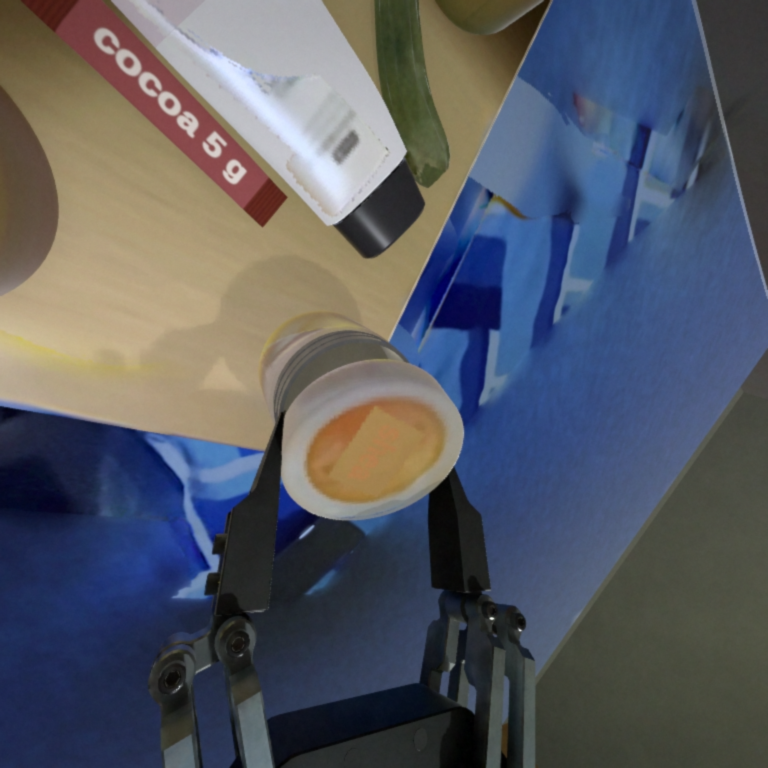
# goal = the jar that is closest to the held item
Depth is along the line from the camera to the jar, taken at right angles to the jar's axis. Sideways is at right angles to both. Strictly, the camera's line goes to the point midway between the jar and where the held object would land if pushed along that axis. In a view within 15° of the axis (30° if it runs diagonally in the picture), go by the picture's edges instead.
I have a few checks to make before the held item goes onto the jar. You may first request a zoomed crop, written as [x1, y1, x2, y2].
[200, 270, 530, 600]
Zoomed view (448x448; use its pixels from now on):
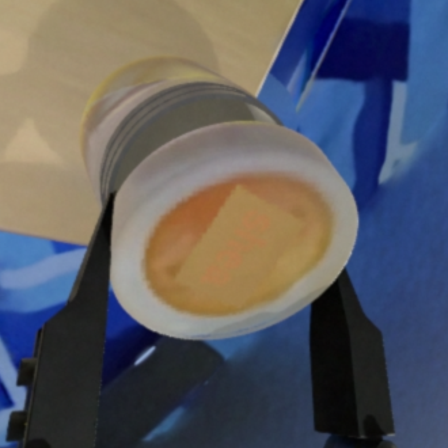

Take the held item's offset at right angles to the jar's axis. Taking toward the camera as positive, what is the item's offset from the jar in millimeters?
-6.5 mm

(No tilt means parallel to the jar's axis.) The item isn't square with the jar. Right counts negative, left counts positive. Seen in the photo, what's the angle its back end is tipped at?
14°

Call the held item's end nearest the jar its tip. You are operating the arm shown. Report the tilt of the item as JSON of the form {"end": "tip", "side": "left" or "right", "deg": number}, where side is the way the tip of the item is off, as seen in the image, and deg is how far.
{"end": "tip", "side": "right", "deg": 14}

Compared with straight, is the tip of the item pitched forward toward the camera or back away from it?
The tip is pitched forward toward the camera.

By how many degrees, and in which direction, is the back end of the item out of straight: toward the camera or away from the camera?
3°, away from the camera

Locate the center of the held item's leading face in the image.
(229, 221)

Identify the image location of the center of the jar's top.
(210, 190)

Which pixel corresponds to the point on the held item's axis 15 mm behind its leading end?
(242, 258)

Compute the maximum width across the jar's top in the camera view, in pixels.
203 px

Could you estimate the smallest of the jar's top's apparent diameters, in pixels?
167 px

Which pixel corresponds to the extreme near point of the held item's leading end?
(162, 144)

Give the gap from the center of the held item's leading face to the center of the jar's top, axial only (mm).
9.5 mm

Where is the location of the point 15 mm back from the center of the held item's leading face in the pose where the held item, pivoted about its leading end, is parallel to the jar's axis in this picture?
(251, 249)

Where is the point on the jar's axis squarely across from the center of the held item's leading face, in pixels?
(222, 204)

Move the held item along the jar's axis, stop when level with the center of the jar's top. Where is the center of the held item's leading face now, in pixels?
(217, 207)
